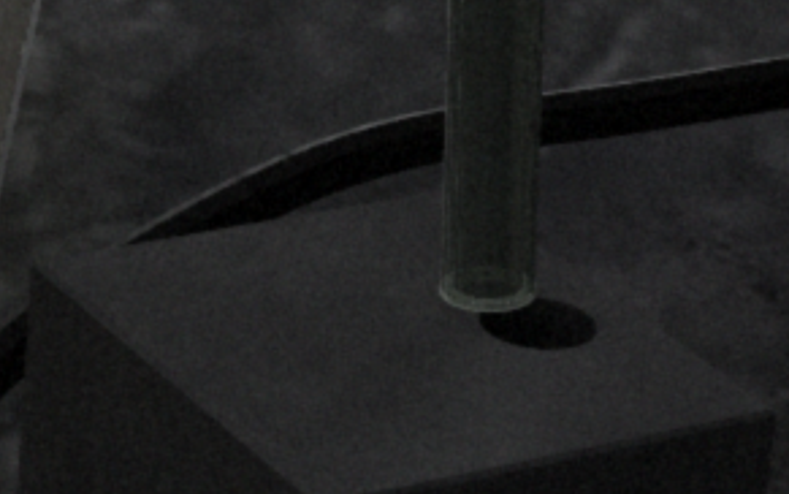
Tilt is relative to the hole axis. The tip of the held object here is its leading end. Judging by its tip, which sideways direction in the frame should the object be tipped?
Left
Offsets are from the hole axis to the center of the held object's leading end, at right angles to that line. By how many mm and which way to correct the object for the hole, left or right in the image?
6 mm right
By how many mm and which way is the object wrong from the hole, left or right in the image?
6 mm left
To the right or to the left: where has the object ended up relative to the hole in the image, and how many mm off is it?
To the left, 6 mm
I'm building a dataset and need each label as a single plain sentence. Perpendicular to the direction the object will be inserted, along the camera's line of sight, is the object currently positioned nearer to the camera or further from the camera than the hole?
It is positioned further from the camera.
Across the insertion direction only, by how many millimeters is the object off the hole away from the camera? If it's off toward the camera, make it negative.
+1 mm
